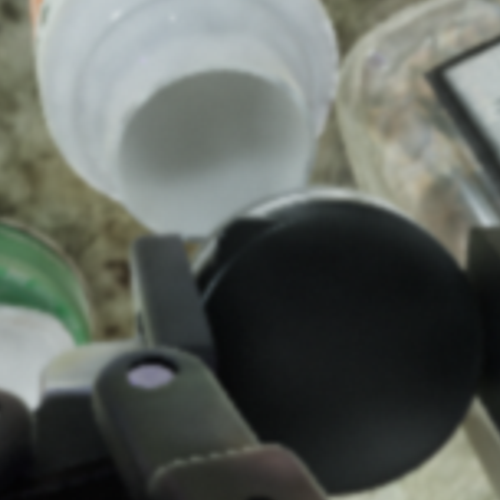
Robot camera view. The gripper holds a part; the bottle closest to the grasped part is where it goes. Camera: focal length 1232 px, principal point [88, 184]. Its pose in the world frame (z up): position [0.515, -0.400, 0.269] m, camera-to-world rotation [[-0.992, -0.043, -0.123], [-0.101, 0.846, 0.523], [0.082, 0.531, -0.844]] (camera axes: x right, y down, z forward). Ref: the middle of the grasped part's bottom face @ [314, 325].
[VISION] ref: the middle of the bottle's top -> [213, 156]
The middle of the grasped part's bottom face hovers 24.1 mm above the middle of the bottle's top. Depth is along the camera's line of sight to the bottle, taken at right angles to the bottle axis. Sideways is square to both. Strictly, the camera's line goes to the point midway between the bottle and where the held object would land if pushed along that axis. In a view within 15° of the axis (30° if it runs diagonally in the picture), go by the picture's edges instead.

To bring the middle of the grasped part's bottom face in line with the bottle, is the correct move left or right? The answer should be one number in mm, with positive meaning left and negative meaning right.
6
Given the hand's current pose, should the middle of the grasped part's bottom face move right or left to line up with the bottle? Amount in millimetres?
6 mm left
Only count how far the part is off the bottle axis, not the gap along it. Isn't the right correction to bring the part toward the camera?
Yes
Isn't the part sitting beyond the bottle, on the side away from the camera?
Yes
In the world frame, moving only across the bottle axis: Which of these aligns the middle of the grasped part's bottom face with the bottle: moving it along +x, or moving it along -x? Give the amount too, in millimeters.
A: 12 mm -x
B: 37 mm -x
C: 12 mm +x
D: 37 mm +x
C
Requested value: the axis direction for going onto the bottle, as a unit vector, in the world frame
[0.00, 0.00, -1.00]
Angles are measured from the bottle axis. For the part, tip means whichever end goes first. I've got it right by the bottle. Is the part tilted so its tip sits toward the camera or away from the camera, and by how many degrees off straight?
Tip away from the camera, 24°
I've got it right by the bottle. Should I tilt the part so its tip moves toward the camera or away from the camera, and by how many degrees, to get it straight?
Tip toward the camera, 24°
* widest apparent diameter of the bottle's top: 211 px
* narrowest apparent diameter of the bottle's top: 175 px
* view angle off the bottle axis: 33°
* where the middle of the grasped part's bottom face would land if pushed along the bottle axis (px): [278, 229]
